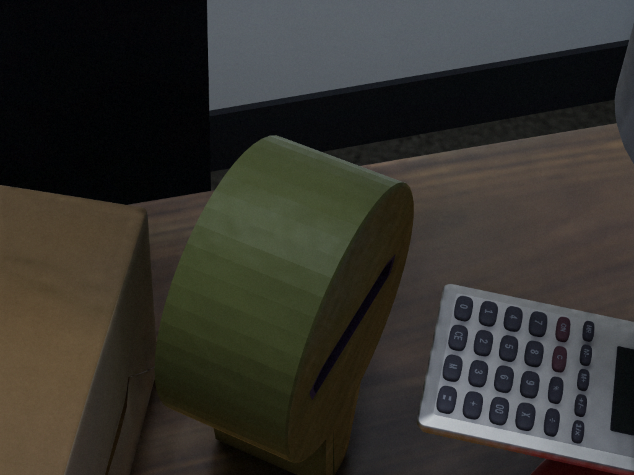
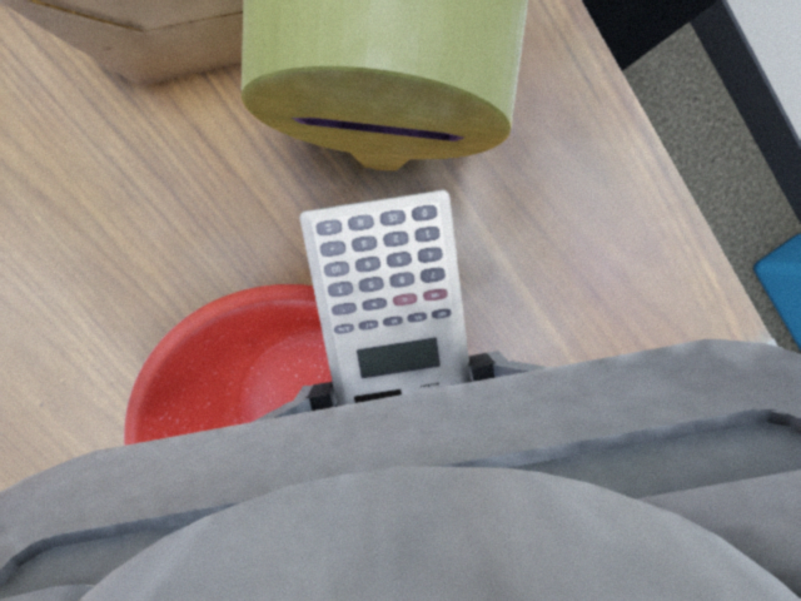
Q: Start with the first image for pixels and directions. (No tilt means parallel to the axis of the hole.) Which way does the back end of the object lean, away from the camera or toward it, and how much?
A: Away from the camera, 10 degrees.

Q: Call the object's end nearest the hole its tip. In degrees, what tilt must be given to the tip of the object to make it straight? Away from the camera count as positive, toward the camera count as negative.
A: +10°

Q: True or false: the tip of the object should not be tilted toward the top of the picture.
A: False

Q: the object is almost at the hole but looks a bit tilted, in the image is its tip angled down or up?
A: its tip is angled down.
